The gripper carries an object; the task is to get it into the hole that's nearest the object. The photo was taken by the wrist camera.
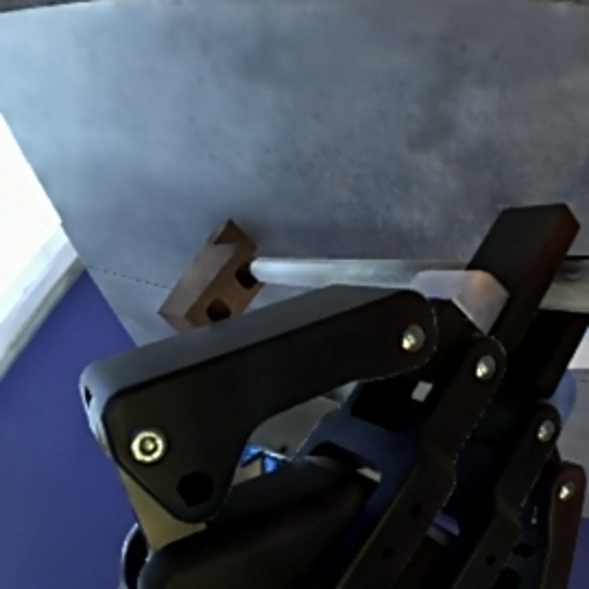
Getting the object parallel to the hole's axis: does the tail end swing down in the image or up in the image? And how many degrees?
1 degree up
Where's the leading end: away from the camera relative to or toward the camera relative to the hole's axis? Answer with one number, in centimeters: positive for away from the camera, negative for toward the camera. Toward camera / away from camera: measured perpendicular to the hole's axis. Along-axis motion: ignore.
-0.51
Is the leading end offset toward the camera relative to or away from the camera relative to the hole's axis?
Toward
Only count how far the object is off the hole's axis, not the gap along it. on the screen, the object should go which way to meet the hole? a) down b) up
a
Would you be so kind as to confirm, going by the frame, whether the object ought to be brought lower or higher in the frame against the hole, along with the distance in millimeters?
Lower, 2.7 mm
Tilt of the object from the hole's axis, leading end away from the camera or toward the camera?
Away
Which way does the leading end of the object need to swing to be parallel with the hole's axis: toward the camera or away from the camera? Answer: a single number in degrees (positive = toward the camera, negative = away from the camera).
+8
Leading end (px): (260, 270)
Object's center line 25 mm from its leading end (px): (283, 270)
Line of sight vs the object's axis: 23 degrees
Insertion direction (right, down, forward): [-0.68, 0.04, 0.74]
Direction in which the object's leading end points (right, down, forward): [-0.57, 0.02, 0.82]
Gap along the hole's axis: 2.18 cm
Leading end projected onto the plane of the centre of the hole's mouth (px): (238, 270)
